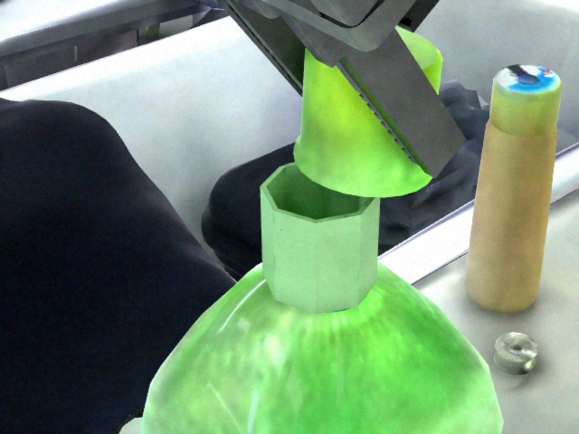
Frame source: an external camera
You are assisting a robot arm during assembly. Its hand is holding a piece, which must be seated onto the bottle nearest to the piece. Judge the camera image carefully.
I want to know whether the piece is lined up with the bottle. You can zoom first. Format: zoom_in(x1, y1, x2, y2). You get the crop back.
zoom_in(200, 50, 530, 380)
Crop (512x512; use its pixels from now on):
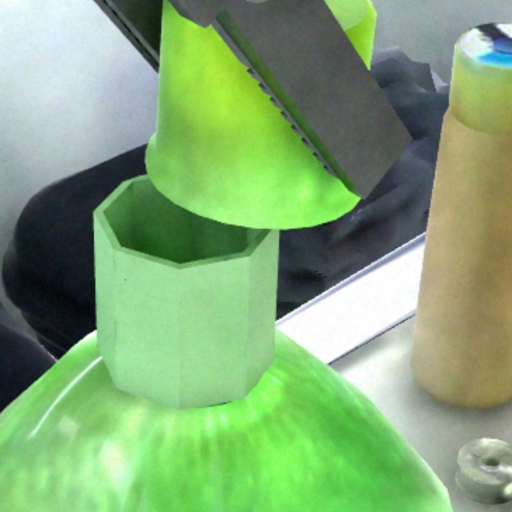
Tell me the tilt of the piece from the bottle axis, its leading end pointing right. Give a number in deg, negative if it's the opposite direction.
-3
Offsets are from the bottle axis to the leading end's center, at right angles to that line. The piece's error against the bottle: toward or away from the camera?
Away
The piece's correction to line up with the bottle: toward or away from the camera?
Toward
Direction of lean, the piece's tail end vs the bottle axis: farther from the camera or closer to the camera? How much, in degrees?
farther, 3 degrees
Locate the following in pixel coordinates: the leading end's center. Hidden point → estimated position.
(255, 174)
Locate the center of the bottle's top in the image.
(186, 214)
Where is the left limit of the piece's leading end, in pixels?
(143, 167)
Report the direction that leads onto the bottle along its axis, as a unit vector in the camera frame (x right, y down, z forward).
[0.01, 0.82, 0.58]
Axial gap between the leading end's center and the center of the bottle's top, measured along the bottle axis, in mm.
4.6 mm
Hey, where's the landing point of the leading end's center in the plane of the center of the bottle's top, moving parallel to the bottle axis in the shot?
(254, 197)
